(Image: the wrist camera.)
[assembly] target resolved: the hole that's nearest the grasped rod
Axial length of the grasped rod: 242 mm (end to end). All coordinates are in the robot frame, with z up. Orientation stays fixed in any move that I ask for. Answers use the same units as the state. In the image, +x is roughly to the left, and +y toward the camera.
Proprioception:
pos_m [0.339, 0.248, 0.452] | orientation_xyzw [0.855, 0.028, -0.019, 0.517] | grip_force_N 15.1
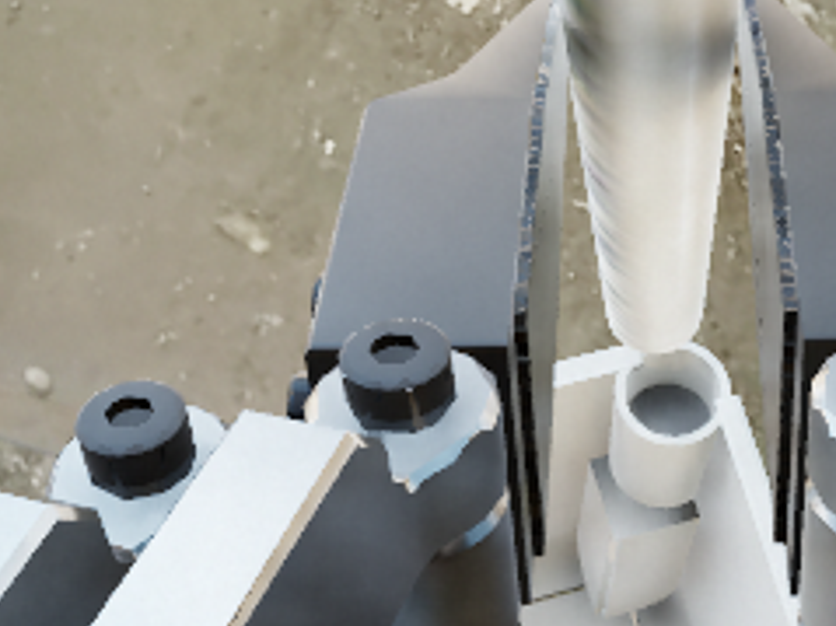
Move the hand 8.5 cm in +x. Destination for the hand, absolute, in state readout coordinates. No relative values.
[0.424, 0.248, 0.452]
